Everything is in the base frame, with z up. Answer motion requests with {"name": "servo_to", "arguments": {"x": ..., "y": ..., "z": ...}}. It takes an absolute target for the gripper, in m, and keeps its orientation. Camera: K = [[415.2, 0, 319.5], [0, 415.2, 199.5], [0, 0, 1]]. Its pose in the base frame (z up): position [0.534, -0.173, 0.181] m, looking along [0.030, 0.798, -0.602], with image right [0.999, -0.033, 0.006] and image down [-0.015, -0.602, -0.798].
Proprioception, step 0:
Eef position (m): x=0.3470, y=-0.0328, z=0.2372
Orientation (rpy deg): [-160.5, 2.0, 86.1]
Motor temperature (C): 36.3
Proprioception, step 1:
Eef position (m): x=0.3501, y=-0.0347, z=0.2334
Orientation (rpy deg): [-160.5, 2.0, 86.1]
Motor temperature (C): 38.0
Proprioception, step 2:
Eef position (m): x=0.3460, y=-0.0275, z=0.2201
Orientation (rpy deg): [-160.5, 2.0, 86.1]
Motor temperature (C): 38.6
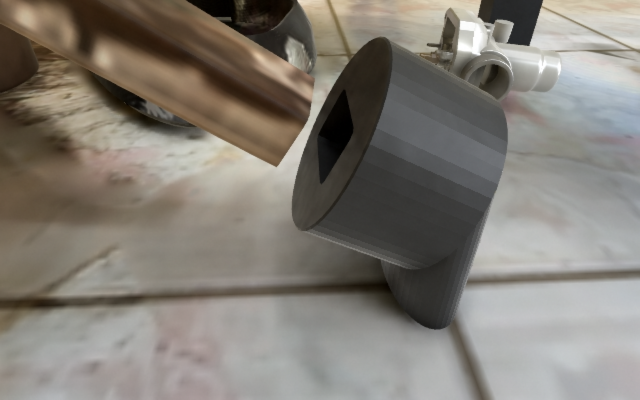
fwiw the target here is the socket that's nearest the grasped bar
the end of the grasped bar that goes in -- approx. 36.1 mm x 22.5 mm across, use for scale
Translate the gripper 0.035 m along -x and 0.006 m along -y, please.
{"name": "servo_to", "arguments": {"x": 0.3110, "y": -0.0335, "z": 0.2201}}

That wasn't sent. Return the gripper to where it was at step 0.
{"name": "servo_to", "arguments": {"x": 0.3470, "y": -0.0328, "z": 0.2372}}
